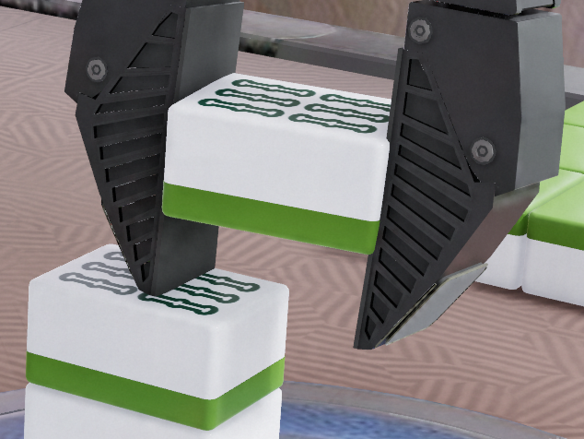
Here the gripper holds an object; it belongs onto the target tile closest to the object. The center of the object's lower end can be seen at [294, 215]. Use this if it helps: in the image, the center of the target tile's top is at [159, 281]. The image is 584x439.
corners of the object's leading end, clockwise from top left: [158, 216], [221, 175], [427, 213], [374, 258]
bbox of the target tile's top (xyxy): [24, 240, 293, 327]
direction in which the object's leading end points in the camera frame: [-0.05, 0.94, 0.33]
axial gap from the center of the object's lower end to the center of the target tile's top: 21 mm
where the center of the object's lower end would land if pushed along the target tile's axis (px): [288, 302]
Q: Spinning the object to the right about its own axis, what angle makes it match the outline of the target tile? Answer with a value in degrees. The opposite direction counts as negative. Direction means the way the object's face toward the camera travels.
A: -6.8
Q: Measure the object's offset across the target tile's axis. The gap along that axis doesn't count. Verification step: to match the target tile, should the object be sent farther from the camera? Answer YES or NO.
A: YES
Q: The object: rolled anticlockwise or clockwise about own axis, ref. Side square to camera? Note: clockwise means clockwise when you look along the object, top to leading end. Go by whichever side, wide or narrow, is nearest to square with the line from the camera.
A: clockwise
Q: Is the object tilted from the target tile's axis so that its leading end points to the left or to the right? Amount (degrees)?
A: 0.4 degrees left
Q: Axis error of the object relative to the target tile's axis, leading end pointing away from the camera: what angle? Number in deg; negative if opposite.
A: 0.6
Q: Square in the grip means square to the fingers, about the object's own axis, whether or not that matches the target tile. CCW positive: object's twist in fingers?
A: +7.0°
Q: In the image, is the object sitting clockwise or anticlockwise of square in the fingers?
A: anticlockwise
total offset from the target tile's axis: 30 mm
